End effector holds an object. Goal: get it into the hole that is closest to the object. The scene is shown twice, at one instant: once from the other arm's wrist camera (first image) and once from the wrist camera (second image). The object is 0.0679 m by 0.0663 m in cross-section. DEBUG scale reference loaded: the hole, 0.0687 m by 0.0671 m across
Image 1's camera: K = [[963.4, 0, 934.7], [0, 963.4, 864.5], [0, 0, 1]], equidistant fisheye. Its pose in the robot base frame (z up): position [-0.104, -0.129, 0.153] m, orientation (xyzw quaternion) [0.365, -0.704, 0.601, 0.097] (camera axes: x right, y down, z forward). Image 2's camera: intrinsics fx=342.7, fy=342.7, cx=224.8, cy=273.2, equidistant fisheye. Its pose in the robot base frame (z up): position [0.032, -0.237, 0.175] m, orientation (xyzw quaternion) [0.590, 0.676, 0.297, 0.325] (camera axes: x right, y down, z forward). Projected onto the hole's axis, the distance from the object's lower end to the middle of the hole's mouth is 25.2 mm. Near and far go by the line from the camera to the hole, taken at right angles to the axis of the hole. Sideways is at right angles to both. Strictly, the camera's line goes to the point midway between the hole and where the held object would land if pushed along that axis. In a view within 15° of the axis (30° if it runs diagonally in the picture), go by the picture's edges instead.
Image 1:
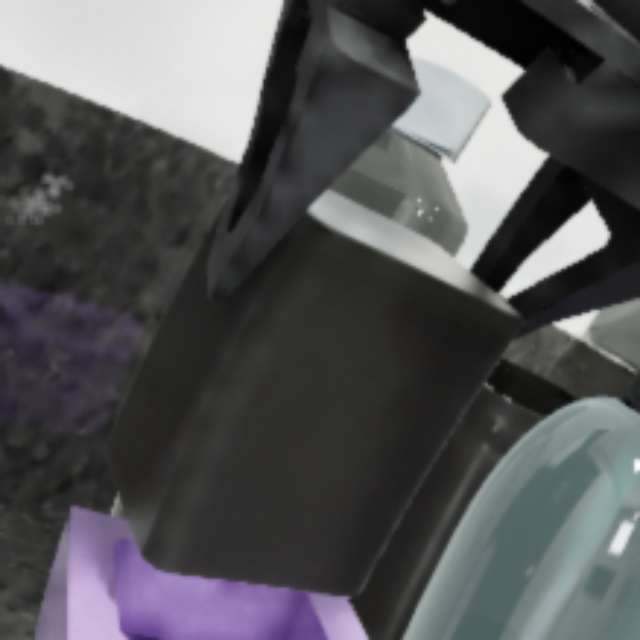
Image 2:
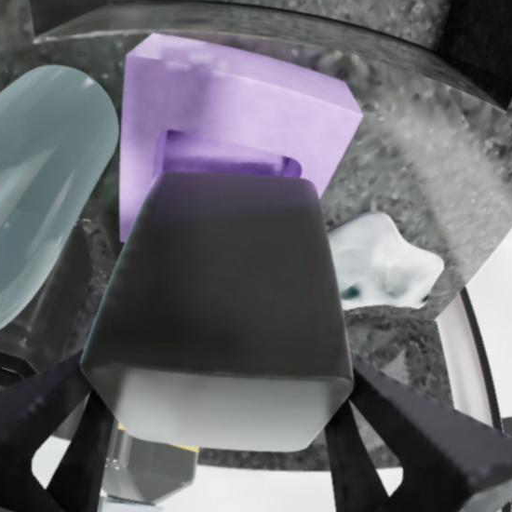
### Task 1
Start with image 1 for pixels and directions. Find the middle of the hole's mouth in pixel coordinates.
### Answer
(223, 608)

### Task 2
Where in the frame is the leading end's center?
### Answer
(227, 519)

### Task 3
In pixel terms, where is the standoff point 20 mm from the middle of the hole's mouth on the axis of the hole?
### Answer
(249, 544)

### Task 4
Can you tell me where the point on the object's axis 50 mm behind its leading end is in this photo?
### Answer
(312, 353)

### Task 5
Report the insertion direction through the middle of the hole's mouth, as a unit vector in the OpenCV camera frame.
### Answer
[-0.58, 0.78, 0.26]

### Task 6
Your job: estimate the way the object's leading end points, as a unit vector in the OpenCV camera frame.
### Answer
[-0.64, 0.71, 0.29]

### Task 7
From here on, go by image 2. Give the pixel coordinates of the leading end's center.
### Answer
(232, 236)

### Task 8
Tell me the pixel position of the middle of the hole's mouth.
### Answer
(218, 198)

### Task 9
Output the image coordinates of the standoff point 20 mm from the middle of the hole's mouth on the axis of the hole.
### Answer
(213, 225)

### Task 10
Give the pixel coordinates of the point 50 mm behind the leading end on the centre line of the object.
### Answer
(224, 328)

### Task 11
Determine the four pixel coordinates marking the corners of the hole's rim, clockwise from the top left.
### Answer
(157, 126), (306, 162), (263, 254), (147, 229)

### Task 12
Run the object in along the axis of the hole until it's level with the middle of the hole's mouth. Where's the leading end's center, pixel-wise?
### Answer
(236, 201)

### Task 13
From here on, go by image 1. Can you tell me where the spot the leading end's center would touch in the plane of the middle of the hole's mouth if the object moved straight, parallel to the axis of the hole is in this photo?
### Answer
(195, 602)

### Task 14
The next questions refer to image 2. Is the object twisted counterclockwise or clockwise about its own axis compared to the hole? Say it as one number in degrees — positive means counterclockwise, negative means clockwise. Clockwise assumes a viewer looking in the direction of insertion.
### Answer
13

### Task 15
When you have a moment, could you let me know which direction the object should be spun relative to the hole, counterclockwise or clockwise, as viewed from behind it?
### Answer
Clockwise

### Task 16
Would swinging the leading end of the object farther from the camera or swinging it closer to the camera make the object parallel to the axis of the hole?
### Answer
closer

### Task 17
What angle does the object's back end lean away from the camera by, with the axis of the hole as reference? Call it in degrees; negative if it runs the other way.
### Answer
-6

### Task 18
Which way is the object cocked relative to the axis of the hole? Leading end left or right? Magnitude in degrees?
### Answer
0°
